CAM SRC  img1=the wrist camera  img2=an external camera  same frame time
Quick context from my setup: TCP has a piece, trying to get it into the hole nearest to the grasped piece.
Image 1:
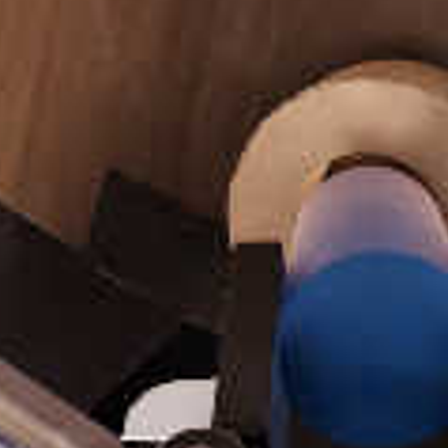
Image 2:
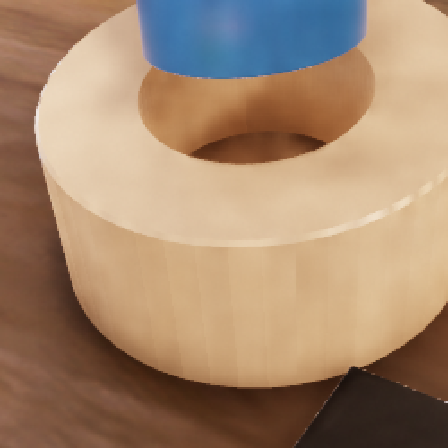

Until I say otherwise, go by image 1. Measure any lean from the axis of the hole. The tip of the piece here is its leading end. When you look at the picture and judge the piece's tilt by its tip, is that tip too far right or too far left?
The tip is too far left.
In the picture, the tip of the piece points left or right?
left
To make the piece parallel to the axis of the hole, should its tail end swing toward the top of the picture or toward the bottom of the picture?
down
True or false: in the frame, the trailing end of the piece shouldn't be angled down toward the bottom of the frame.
False
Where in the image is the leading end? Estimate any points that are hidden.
(369, 240)
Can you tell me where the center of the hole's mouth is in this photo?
(368, 230)
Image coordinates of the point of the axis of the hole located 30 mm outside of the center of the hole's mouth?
(329, 282)
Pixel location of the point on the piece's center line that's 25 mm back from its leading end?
(373, 279)
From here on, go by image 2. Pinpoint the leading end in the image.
(253, 39)
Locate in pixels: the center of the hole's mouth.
(254, 88)
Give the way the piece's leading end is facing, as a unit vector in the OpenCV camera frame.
[0.13, 0.81, 0.58]
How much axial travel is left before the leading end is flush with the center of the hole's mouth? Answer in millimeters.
6.4 mm
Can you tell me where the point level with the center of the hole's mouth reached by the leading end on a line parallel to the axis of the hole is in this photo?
(255, 80)
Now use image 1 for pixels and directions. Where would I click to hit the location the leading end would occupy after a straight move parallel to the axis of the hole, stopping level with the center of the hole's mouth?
(377, 230)
